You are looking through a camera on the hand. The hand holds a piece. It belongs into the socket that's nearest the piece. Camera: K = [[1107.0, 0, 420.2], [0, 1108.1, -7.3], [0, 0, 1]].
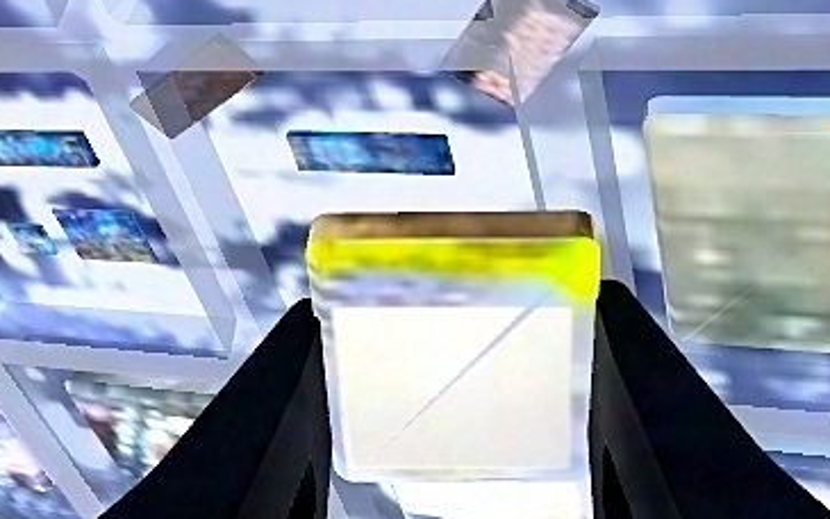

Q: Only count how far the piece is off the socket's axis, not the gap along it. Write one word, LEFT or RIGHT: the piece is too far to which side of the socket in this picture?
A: RIGHT

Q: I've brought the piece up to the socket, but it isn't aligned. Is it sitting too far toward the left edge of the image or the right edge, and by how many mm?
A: The right edge, 11.0 mm

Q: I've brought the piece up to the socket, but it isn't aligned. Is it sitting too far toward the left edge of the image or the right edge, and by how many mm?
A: The right edge, 11.0 mm

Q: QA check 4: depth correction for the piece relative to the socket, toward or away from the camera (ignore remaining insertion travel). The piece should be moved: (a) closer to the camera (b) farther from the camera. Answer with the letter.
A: a

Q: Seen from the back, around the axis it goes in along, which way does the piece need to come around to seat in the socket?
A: Counterclockwise

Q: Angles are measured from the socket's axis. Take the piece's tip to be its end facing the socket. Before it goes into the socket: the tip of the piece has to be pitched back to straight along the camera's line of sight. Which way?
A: Toward the lens

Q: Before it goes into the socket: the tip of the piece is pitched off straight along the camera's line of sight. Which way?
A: Away from the lens

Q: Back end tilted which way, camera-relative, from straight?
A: Toward the camera.

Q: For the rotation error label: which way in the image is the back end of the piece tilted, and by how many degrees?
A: Right, 9°

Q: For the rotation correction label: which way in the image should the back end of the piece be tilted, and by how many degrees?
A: Left, 9°
